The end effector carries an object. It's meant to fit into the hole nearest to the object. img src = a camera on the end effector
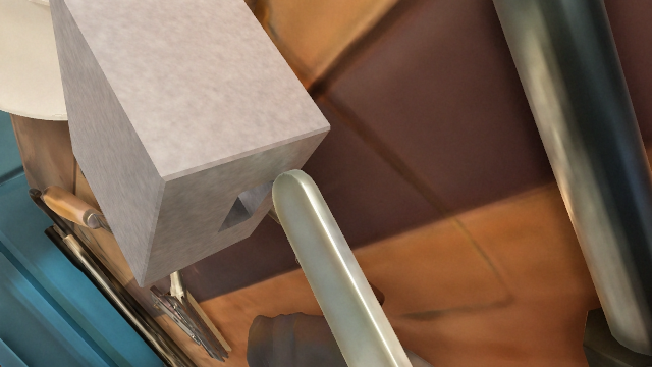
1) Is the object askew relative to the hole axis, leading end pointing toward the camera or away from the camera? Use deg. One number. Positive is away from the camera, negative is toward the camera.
-2
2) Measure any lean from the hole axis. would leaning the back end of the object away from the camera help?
no
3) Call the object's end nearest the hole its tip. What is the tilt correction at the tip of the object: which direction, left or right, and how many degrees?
Left, 6°
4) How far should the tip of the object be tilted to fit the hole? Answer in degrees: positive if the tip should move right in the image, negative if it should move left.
-6°
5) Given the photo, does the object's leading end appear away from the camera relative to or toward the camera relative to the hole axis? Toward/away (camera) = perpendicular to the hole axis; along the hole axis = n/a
Toward
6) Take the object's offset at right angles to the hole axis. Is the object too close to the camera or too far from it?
Too close
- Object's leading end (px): [282, 174]
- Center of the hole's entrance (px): [245, 207]
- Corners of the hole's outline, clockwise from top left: [239, 192], [278, 178], [250, 218], [216, 233]
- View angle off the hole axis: 75 degrees
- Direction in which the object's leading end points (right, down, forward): [-0.46, -0.87, 0.18]
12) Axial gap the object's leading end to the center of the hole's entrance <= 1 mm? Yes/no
Yes
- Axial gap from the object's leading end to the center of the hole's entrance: 1 mm
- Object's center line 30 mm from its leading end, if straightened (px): [366, 307]
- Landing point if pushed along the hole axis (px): [280, 171]
